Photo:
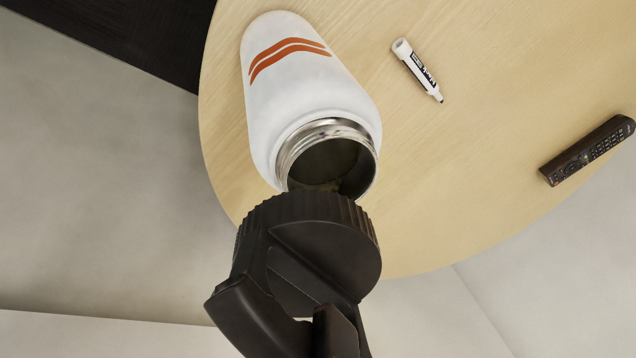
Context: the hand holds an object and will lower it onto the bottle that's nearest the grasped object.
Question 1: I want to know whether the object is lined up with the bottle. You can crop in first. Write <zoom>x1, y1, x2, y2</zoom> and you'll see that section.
<zoom>100, 18, 440, 358</zoom>
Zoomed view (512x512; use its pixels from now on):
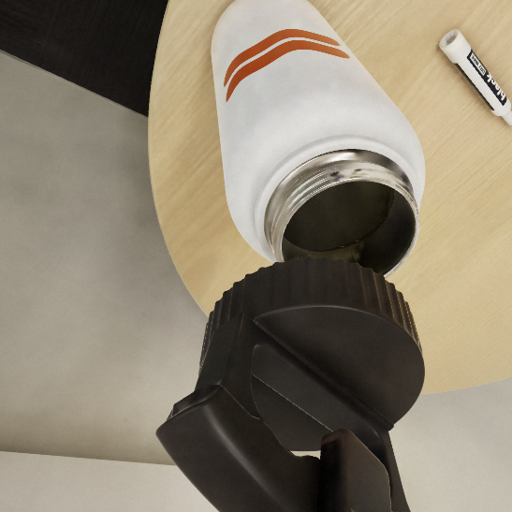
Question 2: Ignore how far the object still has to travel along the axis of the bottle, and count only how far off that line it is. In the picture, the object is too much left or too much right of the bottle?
Too much left
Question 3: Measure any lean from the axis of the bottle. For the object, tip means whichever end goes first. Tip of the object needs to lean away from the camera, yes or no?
No
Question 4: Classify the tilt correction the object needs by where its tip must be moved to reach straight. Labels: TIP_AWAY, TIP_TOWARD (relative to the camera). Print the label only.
TIP_TOWARD
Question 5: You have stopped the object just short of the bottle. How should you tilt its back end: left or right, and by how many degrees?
Right, 8°
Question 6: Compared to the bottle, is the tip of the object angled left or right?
Right.
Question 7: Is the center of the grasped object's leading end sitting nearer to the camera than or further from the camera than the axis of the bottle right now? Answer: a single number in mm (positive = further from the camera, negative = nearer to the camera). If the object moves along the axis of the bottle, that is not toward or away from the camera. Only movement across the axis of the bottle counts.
+3.4
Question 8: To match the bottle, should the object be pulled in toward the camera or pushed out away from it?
Pulled in
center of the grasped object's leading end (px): (310, 338)
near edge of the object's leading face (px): (280, 259)
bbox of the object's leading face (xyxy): [205, 256, 413, 402]
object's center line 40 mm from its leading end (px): (316, 449)
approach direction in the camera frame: [-0.22, -0.62, 0.76]
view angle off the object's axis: 47 degrees
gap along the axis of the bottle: 36.3 mm
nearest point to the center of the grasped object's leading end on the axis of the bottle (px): (378, 308)
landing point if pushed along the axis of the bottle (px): (293, 267)
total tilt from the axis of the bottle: 10 degrees
